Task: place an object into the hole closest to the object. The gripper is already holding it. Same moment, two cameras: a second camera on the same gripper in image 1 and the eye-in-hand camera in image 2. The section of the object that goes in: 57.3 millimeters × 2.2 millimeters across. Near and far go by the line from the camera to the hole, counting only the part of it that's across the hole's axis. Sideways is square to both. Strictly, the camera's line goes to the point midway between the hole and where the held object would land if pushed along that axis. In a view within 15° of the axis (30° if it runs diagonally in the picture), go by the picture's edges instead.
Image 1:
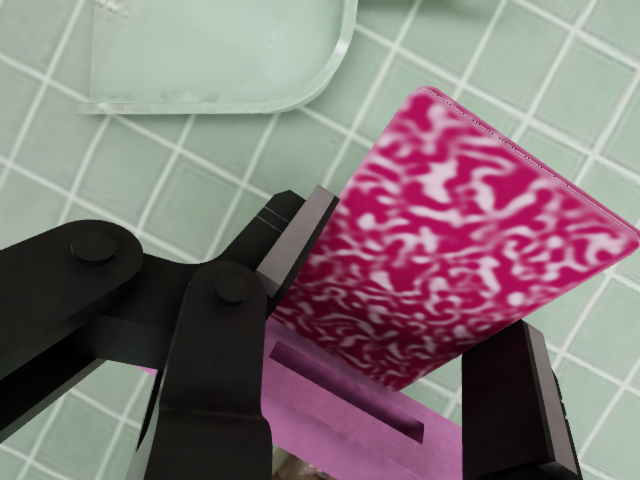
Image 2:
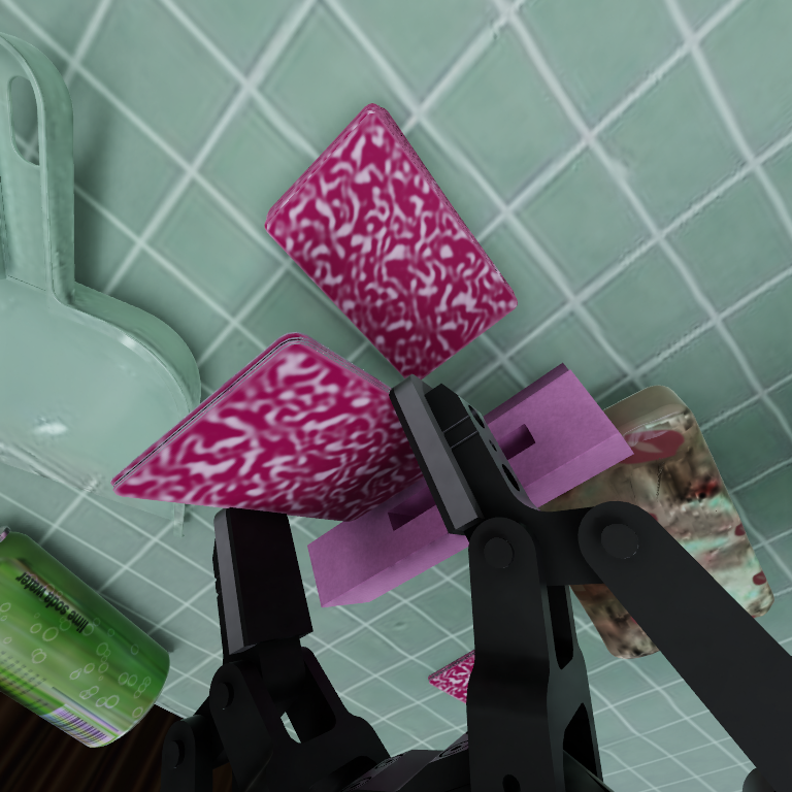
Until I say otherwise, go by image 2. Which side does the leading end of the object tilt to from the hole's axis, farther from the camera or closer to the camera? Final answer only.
Farther
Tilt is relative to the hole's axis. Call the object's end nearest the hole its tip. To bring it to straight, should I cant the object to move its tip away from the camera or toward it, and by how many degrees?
Tip toward the camera, 3.7°
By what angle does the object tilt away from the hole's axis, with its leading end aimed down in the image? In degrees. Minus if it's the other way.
0.9
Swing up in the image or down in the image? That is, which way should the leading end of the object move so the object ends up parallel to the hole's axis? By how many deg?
0.9° up
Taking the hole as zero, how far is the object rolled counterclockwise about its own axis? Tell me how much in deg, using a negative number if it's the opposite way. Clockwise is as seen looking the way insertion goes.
-0.2
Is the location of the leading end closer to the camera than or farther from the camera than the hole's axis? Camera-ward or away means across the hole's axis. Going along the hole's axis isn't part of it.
Farther
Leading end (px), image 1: (328, 350)
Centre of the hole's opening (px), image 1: (348, 391)
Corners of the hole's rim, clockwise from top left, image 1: (277, 339), (424, 424), (423, 445), (268, 356)
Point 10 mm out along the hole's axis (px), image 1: (362, 379)
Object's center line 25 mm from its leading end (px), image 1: (366, 317)
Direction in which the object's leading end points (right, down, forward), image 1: [-0.45, 0.62, 0.64]
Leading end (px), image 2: (410, 482)
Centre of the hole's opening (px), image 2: (455, 480)
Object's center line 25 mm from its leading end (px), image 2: (371, 471)
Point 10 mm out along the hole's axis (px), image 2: (441, 475)
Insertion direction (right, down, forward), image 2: [0.57, 0.30, 0.76]
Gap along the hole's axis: 7.0 mm
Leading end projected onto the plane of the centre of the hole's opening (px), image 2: (420, 485)
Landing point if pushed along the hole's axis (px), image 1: (320, 359)
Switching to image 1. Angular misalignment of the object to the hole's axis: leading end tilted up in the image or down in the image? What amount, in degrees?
3.8° up
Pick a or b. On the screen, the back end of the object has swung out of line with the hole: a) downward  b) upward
a
